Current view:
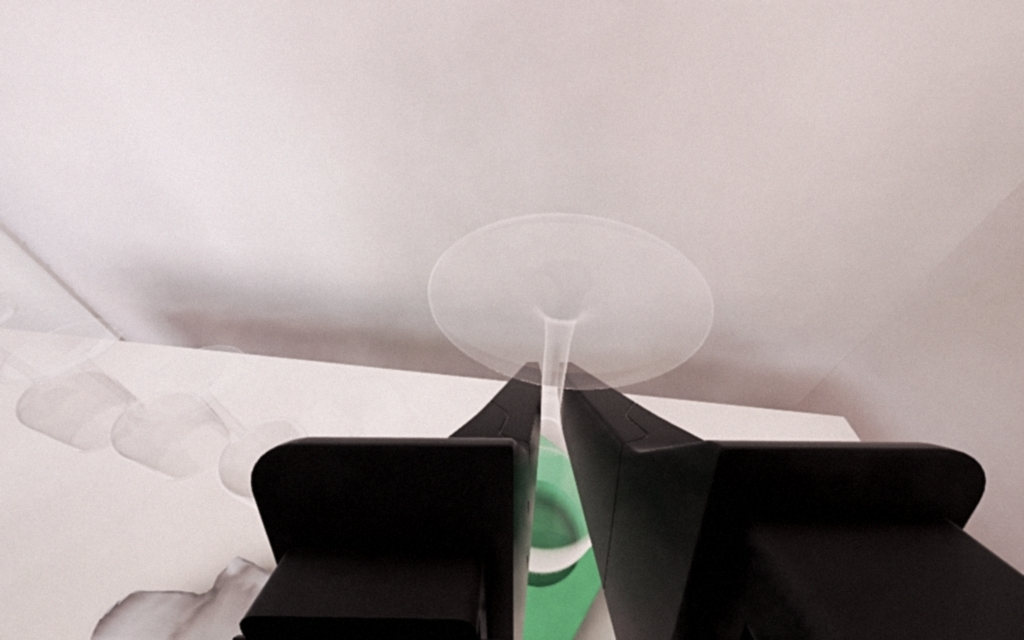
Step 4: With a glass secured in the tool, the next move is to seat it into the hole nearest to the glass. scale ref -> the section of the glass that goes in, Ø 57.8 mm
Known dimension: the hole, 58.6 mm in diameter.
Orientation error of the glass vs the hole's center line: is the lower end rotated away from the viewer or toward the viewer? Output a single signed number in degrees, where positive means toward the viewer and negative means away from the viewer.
-1
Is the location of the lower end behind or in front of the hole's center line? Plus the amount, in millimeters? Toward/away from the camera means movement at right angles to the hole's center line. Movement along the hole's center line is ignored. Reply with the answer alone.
10 mm in front
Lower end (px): (538, 503)
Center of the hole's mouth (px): (536, 527)
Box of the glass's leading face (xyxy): [481, 448, 596, 574]
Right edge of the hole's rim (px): (584, 538)
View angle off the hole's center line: 17°
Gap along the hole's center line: 67 mm
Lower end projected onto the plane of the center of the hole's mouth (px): (533, 545)
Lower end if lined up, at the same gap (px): (542, 483)
